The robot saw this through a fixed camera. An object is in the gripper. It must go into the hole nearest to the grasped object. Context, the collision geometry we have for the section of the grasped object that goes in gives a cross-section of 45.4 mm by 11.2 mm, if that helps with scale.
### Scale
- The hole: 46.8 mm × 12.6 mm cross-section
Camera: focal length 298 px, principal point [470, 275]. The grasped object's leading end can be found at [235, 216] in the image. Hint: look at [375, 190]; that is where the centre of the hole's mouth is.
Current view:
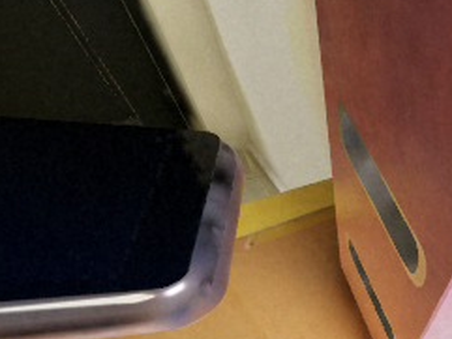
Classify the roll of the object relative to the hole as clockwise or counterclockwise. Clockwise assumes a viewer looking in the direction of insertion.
counterclockwise
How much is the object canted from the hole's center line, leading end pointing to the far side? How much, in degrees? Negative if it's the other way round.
-11
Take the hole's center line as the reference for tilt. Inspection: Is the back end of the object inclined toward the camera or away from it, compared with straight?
The back end is inclined 11° away from the camera.
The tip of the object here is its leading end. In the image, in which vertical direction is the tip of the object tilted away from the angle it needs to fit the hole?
Down
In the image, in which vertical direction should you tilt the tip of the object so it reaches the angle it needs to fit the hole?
Up
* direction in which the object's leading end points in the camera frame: [0.92, -0.09, 0.37]
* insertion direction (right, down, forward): [0.82, -0.30, 0.49]
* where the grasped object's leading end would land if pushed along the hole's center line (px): [376, 192]
